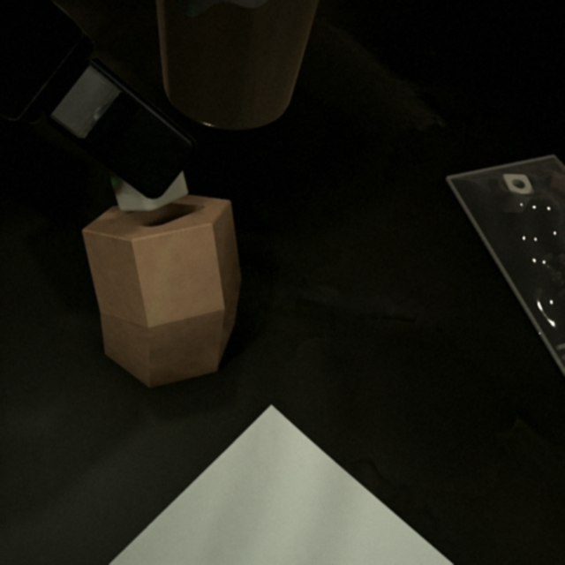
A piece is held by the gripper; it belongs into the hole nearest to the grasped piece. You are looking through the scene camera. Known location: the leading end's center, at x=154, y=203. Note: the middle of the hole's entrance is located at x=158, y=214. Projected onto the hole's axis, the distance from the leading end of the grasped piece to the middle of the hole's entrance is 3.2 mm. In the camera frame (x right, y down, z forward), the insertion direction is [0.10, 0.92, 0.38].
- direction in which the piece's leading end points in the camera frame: [0.19, 0.91, 0.38]
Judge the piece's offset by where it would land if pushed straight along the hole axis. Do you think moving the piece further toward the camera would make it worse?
No
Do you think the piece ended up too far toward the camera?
No
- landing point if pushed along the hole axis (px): x=156, y=212
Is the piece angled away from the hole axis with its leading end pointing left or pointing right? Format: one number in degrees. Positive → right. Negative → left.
4.8
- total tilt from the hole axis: 4.9 degrees
